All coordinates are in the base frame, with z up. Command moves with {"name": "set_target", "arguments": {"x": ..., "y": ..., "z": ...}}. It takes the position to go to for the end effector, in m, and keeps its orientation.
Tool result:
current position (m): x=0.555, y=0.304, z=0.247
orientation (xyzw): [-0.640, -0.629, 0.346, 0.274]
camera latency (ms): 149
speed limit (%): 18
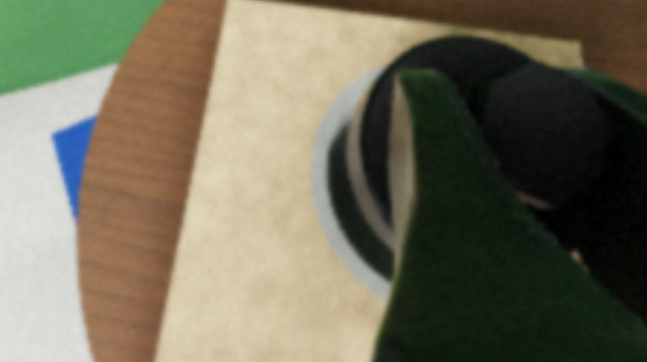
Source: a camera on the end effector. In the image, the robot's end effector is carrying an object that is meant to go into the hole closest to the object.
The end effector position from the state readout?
x=0.555, y=0.304, z=0.247
